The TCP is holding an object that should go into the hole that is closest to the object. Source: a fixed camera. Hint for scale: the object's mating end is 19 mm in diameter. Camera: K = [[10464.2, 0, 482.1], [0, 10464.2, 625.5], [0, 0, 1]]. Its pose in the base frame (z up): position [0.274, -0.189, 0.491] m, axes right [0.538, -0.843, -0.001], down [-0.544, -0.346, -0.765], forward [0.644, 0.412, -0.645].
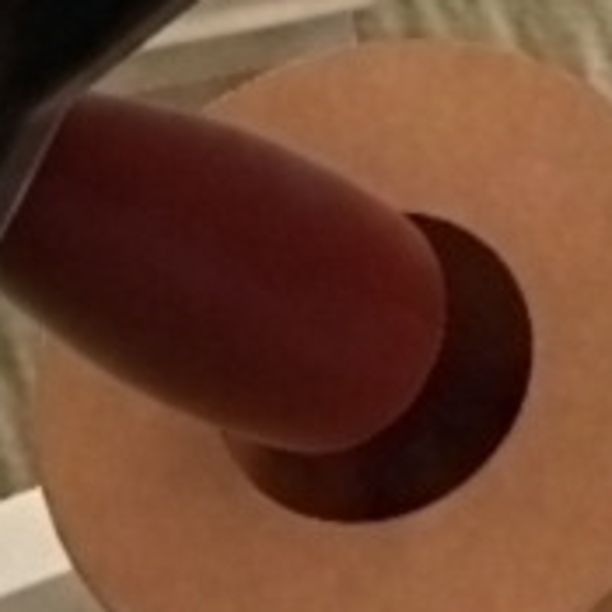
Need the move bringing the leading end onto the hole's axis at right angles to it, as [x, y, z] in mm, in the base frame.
[0.1, -0.3, 0.1]
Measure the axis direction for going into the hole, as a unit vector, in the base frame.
[0.54, 0.00, -0.84]
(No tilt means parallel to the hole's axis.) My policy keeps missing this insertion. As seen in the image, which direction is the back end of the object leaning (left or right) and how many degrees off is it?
Left, 14 degrees
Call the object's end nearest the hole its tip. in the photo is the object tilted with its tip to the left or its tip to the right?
right
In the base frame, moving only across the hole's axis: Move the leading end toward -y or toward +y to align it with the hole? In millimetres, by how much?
-y, 0.3 mm
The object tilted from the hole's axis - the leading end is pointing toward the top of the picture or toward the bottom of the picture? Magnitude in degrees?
Up, 6°
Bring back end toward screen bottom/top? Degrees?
Toward screen top, 6°
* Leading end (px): (336, 327)
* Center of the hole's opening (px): (372, 366)
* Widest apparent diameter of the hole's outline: 336 px
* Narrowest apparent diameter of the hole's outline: 293 px
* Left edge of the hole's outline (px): (211, 385)
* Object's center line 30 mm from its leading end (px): (96, 210)
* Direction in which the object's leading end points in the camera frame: [0.50, 0.23, 0.83]
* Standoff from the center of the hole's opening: 6.8 mm
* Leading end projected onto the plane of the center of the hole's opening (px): (367, 366)
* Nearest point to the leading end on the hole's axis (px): (341, 328)
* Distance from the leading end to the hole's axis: 0.4 mm
